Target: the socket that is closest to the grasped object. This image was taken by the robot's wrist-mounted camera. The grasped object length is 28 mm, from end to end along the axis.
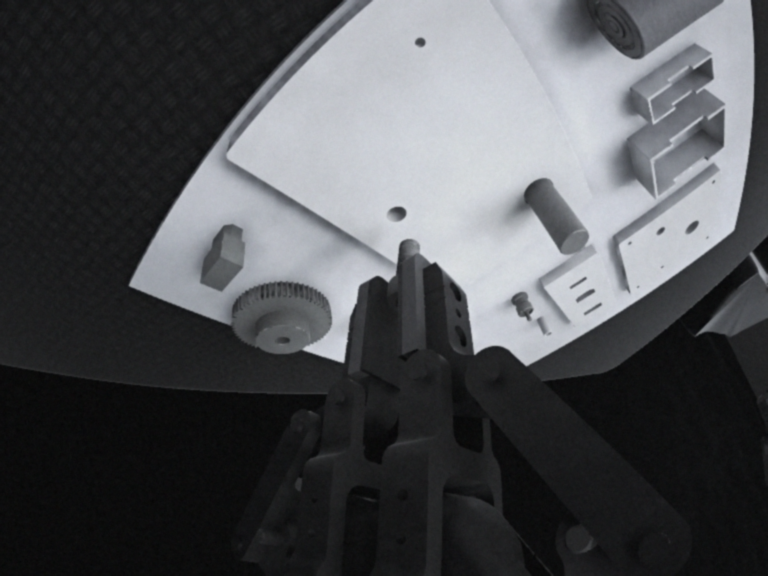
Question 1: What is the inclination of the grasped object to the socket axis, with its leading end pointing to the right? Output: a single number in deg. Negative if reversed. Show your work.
Leading end at (409, 246)
10 mm back along its center line: (408, 264)
If it were straight, that would be at (416, 265)
The difference has a component of 7.5 px to the left
At about 2.72 px/mm, that's 7.5 / 2.72 = 2.8 mm
Its tail end leans asin(2.8 / 10) = 16° that way, so its leading end points to the right
=> 16

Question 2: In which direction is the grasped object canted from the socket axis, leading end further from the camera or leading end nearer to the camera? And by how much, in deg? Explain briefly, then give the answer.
Leading end at (409, 246)
10 mm back along its center line: (408, 264)
If it were straight, that would be at (416, 265)
The difference has a component of 2.2 px nearer to the camera
At about 1.71 px/mm, that's 2.2 / 1.71 = 1.3 mm
Its tail end leans asin(1.3 / 10) = 7° that way, so its leading end points further from the camera
=> further, 7°

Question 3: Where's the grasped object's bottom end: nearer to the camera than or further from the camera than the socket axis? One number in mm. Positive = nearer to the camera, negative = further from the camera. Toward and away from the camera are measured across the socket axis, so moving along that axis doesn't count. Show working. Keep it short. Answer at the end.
Leading end at (409, 246), socket at (396, 214)
Gap along the axis ≈ 25.3 mm
Pushed straight in, it lands at (395, 205)
Its miss has a component of 9.3 px nearer to the camera
Scale that way ≈ 1.68 px/mm
Offset = 9.3 / 1.68 = 5.5 mm
=> 5.5
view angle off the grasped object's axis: 43°
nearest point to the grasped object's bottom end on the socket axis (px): (410, 255)
